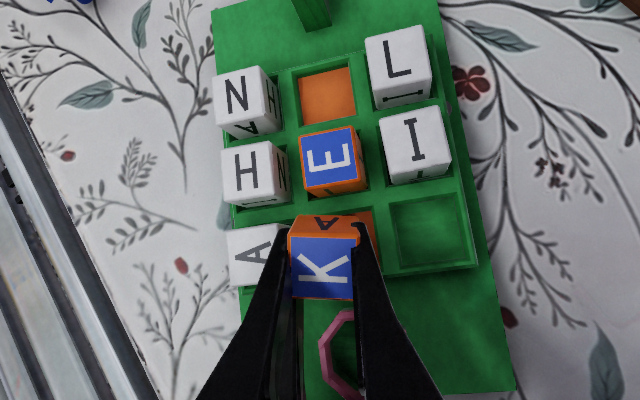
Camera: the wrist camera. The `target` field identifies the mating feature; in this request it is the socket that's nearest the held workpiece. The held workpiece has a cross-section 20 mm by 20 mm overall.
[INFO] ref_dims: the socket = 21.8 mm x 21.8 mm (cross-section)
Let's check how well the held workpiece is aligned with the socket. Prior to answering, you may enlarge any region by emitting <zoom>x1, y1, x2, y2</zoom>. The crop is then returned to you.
<zoom>260, 160, 410, 310</zoom>
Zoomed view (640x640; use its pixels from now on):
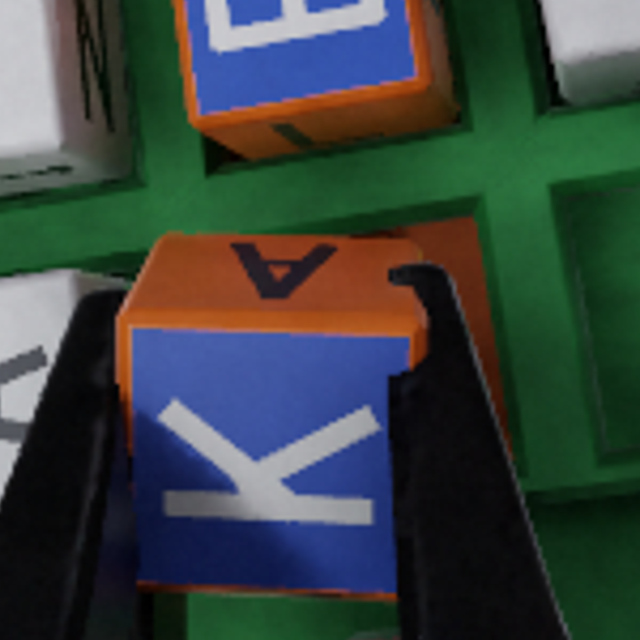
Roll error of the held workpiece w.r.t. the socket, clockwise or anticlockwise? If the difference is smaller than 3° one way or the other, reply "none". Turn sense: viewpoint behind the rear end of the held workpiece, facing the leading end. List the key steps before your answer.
Across its leading end, its midline runs from (156, 353) to (417, 362)
Matched to the socket, that would run from (159, 378) to (415, 337)
So it's rolled about 12° clockwise
=> clockwise
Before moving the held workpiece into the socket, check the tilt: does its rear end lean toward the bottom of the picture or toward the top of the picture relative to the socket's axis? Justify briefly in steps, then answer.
Leading end at (286, 358)
20 mm back along its center line: (268, 462)
If it were straight, that would be at (222, 354)
The difference has a component of 108.2 px toward the bottom of the picture
At about 15.65 px/mm, that's 108.2 / 15.65 = 6.9 mm
Its rear end leans asin(6.9 / 20) = 20° that way, so its leading end points toward the top of the picture
=> down
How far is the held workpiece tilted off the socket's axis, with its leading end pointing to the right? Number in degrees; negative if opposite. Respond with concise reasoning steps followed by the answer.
Leading end at (286, 358)
20 mm back along its center line: (268, 462)
If it were straight, that would be at (222, 354)
The difference has a component of 40.7 px to the right
At about 15.08 px/mm, that's 40.7 / 15.08 = 2.7 mm
Its rear end leans asin(2.7 / 20) = 8° that way, so its leading end points to the left
=> -8
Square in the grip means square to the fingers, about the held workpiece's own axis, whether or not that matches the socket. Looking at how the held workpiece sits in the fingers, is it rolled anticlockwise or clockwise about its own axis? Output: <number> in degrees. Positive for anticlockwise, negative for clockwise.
-6
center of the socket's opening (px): (367, 353)
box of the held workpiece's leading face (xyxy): [156, 228, 421, 485]
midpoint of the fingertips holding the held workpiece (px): (272, 330)
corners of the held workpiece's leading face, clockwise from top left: (156, 228), (421, 235), (413, 485), (157, 474)
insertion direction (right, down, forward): [0.22, 0.12, 0.97]
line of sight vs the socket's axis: 9°
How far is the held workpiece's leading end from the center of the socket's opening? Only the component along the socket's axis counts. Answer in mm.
Unclear from nearly end-on: probably 9 to 25 mm. A look from the side would settle it.
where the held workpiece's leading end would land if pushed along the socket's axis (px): (325, 360)
